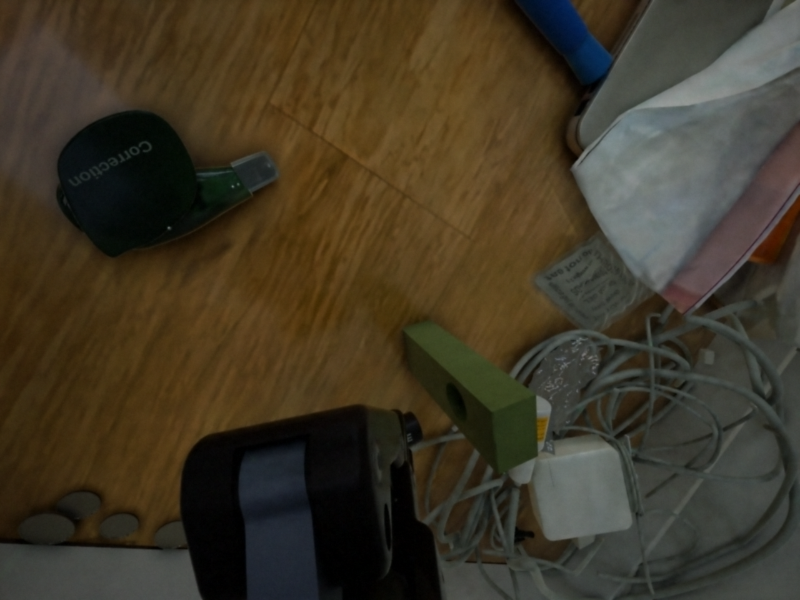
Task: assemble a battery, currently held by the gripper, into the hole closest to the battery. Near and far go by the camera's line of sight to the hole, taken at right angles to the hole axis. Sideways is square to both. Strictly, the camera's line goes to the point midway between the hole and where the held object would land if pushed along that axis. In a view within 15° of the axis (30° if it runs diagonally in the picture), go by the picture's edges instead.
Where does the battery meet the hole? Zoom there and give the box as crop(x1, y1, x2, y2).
crop(360, 340, 480, 460)
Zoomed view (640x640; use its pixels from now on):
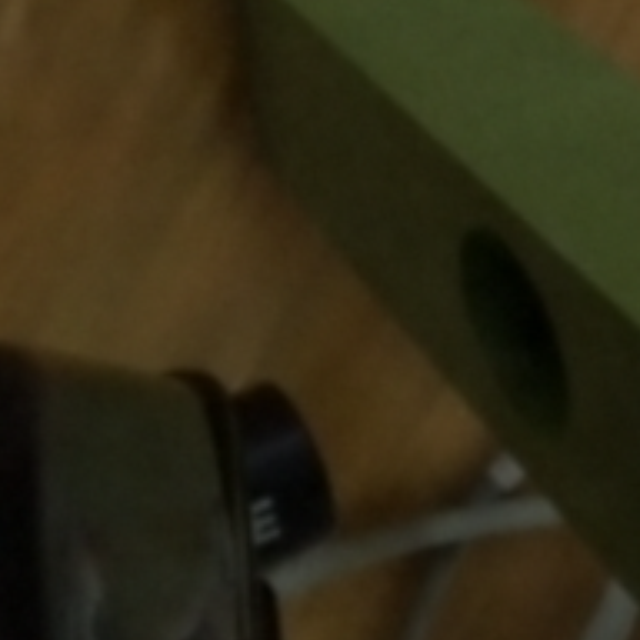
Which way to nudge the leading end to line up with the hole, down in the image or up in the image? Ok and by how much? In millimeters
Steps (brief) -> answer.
Leading end at (300, 458), hole at (512, 331)
Gap along the axis ≈ 23.5 mm
Pushed straight in, it lands at (542, 364)
Its miss has a component of 41.0 px down in the image
Scale that way ≈ 11.79 px/mm
Offset = 41.0 / 11.79 = 3.5 mm
So: Up, 3.5 mm
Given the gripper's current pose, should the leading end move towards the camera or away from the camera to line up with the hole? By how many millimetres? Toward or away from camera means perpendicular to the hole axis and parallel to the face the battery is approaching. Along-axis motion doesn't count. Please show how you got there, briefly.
Leading end at (300, 458), hole at (512, 331)
Gap along the axis ≈ 23.5 mm
Pushed straight in, it lands at (542, 364)
Its miss has a component of 15.7 px towards the camera
Scale that way ≈ 3.88 px/mm
Offset = 15.7 / 3.88 = 4.0 mm
So: Away, 4.0 mm
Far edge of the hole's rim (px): (479, 345)
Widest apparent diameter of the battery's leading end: 177 px
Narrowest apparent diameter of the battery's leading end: 43 px
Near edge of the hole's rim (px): (549, 316)
